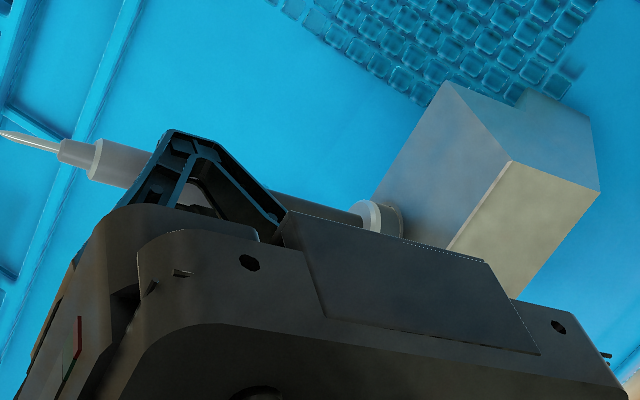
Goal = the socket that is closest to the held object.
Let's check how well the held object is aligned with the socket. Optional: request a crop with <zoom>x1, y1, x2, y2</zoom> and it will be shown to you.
<zoom>330, 180, 460, 310</zoom>
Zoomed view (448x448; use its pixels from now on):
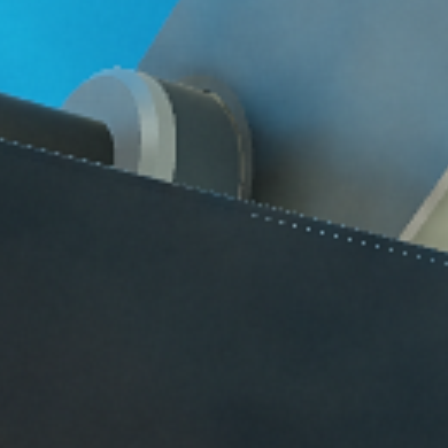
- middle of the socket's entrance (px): (172, 202)
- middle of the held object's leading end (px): (181, 200)
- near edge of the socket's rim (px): (236, 220)
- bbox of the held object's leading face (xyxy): [119, 92, 247, 309]
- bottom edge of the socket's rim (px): (141, 316)
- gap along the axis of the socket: 1.4 mm
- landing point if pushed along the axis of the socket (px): (196, 204)
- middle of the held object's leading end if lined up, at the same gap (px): (157, 198)

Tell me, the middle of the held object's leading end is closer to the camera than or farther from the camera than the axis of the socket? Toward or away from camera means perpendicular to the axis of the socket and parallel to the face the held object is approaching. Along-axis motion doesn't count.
closer

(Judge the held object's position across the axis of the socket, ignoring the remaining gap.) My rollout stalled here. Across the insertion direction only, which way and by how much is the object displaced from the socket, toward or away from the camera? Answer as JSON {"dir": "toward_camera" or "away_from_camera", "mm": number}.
{"dir": "toward_camera", "mm": 3.4}
